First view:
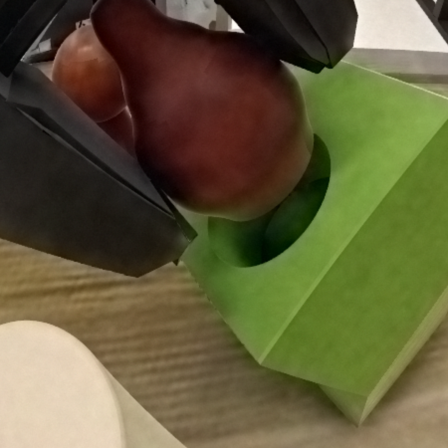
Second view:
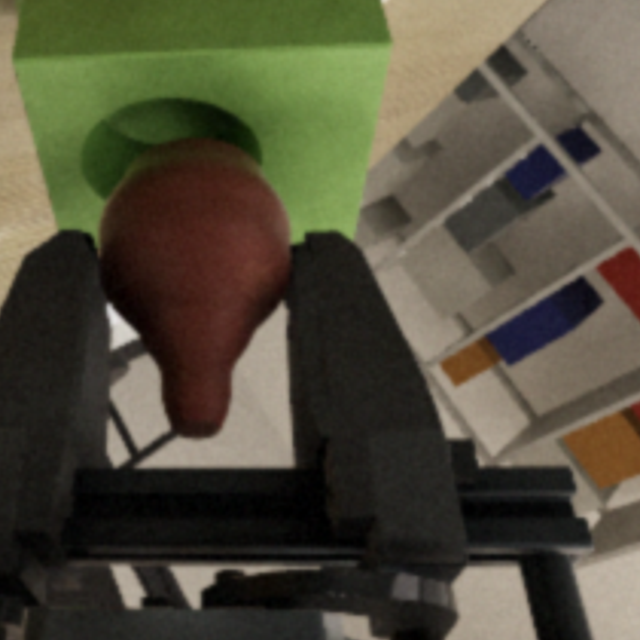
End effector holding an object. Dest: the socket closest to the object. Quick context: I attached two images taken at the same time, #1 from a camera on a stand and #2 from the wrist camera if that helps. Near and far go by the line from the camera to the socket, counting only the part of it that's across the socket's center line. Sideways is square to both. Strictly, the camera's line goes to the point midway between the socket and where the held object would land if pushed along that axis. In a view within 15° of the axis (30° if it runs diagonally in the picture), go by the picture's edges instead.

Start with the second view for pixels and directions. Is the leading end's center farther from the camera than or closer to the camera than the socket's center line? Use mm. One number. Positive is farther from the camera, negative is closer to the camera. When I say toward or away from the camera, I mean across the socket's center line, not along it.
0.3
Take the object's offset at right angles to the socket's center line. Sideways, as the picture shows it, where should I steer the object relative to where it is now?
Further left
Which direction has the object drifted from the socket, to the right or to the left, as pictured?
It has drifted to the right.
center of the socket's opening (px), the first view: (264, 193)
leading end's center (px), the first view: (261, 164)
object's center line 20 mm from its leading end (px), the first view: (197, 100)
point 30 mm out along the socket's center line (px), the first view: (165, 100)
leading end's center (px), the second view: (193, 187)
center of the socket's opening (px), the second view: (171, 164)
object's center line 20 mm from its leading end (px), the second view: (194, 282)
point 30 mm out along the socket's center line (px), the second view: (171, 307)
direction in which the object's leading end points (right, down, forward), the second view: [0.01, -0.75, 0.66]
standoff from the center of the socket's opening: 5.4 mm
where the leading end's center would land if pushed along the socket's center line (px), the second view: (193, 165)
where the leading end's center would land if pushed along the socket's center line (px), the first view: (277, 179)
